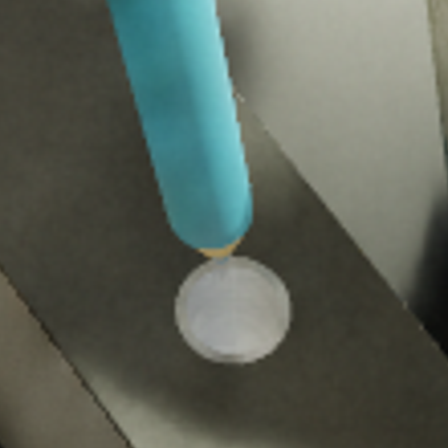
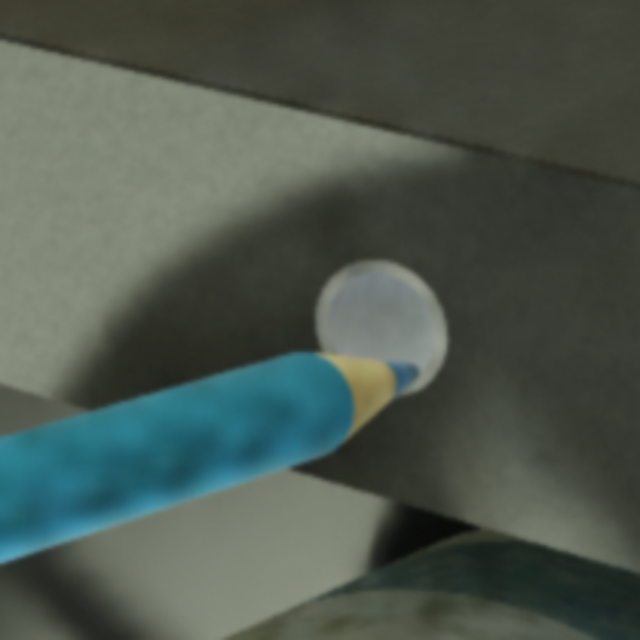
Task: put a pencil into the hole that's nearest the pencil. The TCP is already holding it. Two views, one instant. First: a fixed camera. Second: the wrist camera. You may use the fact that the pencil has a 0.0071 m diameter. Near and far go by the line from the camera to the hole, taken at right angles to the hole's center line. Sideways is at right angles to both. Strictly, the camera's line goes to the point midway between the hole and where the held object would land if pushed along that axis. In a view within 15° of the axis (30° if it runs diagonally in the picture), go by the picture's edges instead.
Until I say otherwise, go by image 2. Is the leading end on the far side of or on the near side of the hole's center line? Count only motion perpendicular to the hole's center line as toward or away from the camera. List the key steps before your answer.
Image 2: leading end at (412, 371), hole at (380, 328)
Image 1: leading end at (221, 257), hole at (233, 309)
Let g be the gap along the axis, d the offset away from image 2's camera, and s the offset downward in image 2
s ≈ 3.7 mm
In image 2 it looks -0.2 mm out along the axis: 0.51 g + 0.86 d - 0.01 s = -0.2
In image 1 it looks -1.0 mm across the axis (right is positive): 0.98 d + 0.17 s = -1.0
Solving: g = 2.5 mm, d = -1.7 mm
Final answer: Near side
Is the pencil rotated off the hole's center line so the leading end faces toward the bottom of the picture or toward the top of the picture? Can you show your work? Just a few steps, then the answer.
Leading end at (412, 371)
30 mm back along its center line: (182, 443)
If it were straight, that would be at (200, 507)
The difference has a component of 63.9 px toward the top of the picture
At about 15.95 px/mm, that's 63.9 / 15.95 = 4.0 mm
Its rear end leans asin(4.0 / 30) = 8° that way, so its leading end points toward the bottom of the picture
Final answer: Down
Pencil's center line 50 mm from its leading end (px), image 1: (176, 67)
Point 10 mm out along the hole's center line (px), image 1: (233, 264)
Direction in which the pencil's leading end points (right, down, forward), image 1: [0.16, 0.35, 0.93]
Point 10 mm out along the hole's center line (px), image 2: (314, 369)
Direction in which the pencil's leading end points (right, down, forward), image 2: [0.66, -0.18, 0.73]
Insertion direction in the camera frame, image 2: [0.62, -0.31, 0.72]
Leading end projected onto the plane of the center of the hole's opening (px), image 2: (427, 361)
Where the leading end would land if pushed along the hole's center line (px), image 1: (221, 268)
